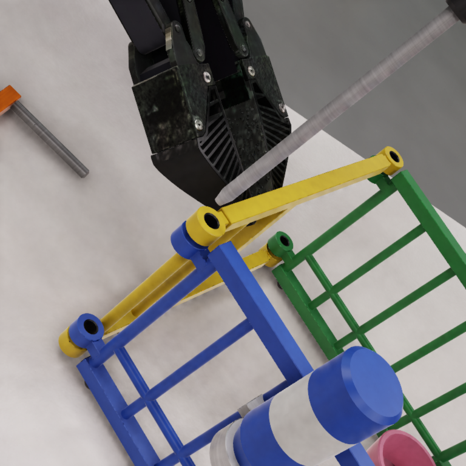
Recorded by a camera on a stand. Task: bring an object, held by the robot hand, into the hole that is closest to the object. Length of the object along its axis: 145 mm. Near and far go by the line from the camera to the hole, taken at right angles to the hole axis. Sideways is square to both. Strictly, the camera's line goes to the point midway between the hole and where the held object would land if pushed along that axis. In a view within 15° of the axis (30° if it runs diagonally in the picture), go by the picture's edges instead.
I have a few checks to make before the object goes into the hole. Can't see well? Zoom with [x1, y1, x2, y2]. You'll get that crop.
[180, 160, 280, 260]
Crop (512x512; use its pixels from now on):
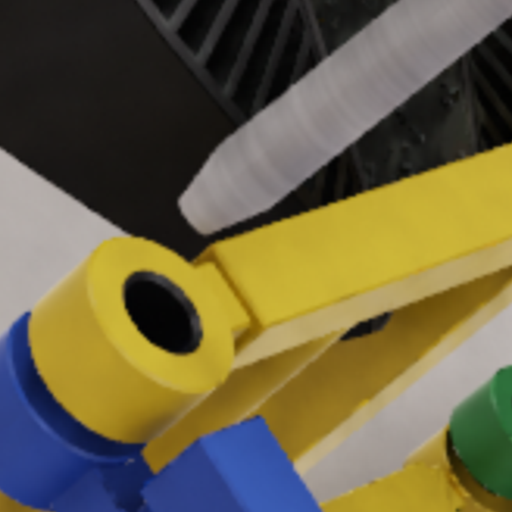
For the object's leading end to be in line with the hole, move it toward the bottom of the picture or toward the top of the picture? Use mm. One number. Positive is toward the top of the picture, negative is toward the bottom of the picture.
-3.8
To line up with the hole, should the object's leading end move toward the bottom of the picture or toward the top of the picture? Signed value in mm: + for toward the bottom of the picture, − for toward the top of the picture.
3.8
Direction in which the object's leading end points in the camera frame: [-0.74, 0.58, 0.35]
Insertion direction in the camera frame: [-0.62, 0.52, 0.59]
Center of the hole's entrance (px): x=163, y=312
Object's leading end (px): x=194, y=216
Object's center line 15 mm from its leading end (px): x=344, y=96
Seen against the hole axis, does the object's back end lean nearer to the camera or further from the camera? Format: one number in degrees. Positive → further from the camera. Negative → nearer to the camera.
15.8
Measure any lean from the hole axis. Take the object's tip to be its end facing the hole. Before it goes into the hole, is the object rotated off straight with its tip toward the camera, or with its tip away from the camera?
It's rotated with its tip toward the camera.
